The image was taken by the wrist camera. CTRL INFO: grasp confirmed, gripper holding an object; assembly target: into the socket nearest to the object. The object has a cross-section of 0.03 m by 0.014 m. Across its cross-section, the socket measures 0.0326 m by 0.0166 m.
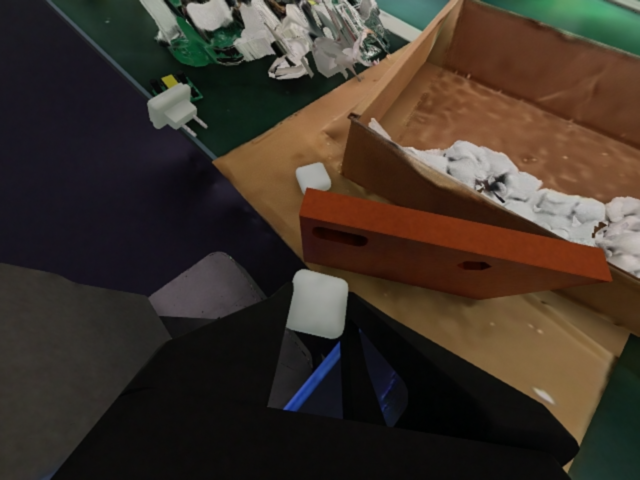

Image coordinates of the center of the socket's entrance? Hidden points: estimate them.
(339, 237)

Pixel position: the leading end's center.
(322, 275)

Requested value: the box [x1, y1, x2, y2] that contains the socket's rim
[312, 226, 368, 246]

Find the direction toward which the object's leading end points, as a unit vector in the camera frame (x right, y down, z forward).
[0.17, -0.83, 0.54]

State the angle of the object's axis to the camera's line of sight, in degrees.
67°

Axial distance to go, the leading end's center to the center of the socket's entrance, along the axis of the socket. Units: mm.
23.6 mm

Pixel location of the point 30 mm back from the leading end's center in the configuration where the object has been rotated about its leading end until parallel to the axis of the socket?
(309, 333)

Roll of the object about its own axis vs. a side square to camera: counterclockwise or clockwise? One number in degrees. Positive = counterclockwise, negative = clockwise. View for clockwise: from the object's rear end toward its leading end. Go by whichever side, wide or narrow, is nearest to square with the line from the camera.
-9

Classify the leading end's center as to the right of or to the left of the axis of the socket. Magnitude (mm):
left, 5.3 mm

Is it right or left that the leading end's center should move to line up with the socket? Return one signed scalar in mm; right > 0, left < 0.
5.3

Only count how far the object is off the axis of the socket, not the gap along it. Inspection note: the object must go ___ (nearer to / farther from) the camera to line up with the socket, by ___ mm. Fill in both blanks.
Nearer to, 3.5 mm

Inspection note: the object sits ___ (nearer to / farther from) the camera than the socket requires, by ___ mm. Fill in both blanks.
Farther from, 3.5 mm

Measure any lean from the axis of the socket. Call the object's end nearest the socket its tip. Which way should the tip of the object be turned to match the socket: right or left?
Right

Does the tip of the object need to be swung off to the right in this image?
Yes.

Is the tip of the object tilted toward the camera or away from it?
away

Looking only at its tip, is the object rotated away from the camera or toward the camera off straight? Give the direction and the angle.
Away from the camera, 11°

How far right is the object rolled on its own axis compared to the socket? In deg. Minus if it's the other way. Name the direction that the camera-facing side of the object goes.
9
